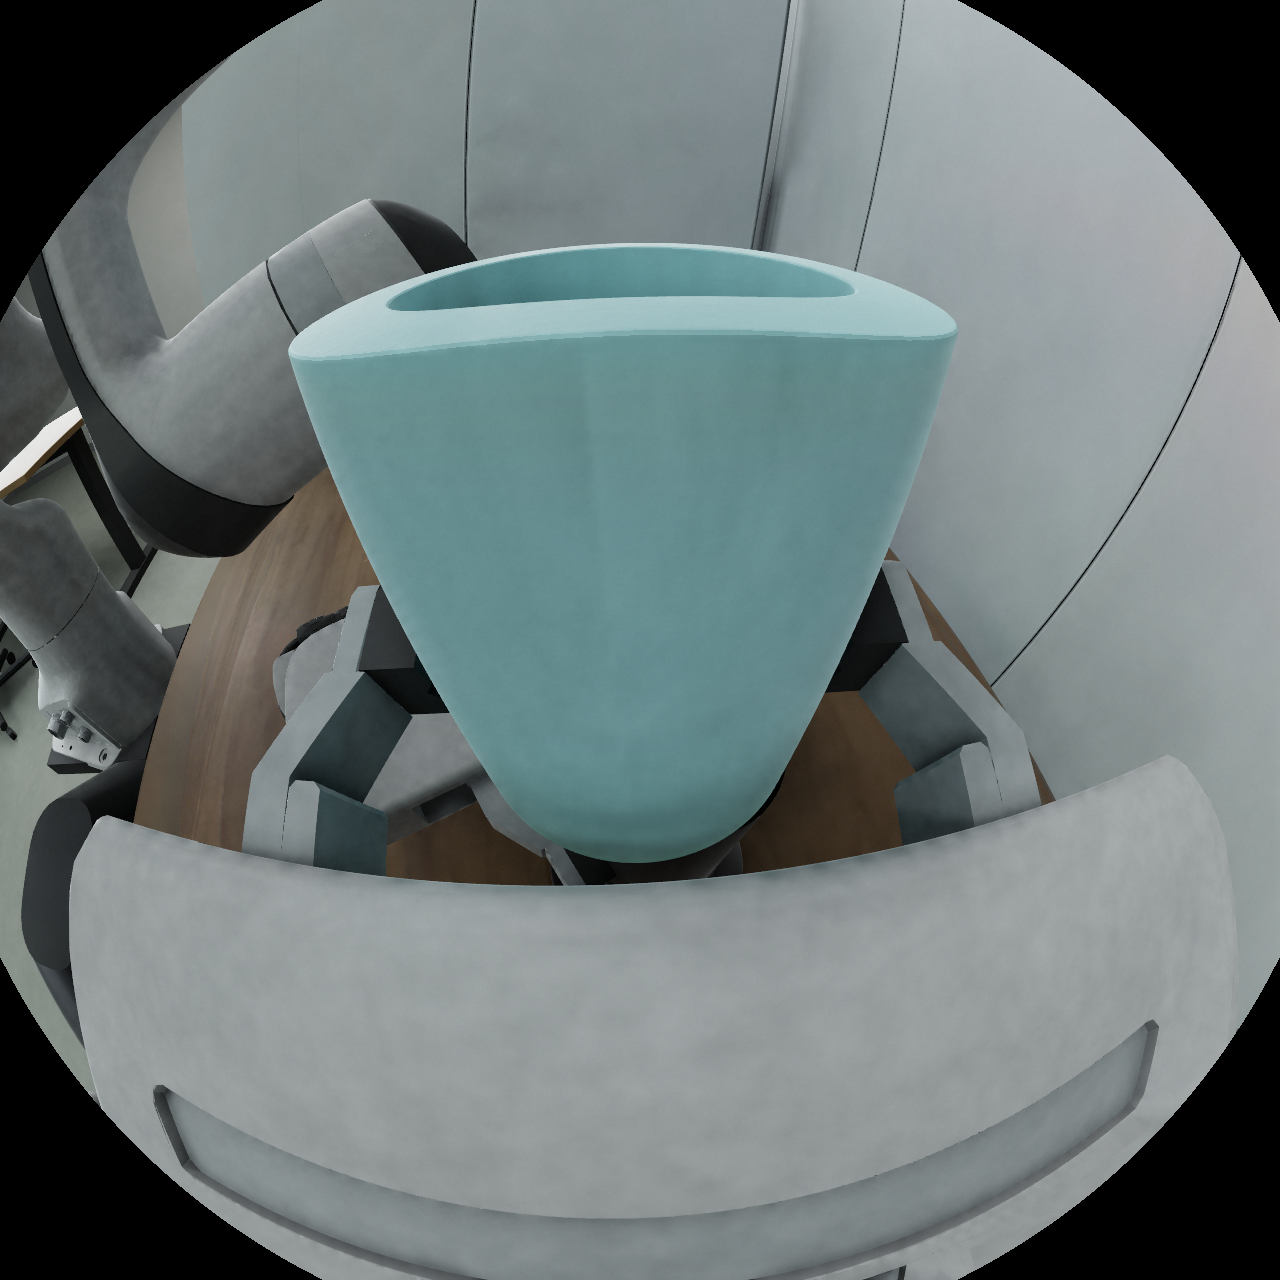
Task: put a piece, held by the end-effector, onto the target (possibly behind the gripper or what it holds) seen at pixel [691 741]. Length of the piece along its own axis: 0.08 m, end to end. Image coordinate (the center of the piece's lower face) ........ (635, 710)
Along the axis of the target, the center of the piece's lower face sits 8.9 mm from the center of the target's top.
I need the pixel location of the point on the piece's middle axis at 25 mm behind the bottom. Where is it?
(632, 628)
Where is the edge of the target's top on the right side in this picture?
(788, 763)
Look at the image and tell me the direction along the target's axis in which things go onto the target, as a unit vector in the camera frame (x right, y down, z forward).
[-0.08, 0.64, 0.76]
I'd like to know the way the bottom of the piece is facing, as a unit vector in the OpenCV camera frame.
[0.01, 0.65, 0.76]
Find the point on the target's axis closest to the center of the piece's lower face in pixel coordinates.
(698, 720)
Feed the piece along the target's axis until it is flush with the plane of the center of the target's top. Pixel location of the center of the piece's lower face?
(632, 731)
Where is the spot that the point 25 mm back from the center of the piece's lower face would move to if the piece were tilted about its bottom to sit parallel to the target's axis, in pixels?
(647, 628)
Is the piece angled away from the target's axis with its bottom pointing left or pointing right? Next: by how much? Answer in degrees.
right, 5°
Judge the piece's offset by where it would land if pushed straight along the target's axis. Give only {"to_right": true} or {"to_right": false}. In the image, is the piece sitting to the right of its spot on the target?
{"to_right": false}
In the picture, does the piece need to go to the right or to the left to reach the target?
It needs to go to the right.
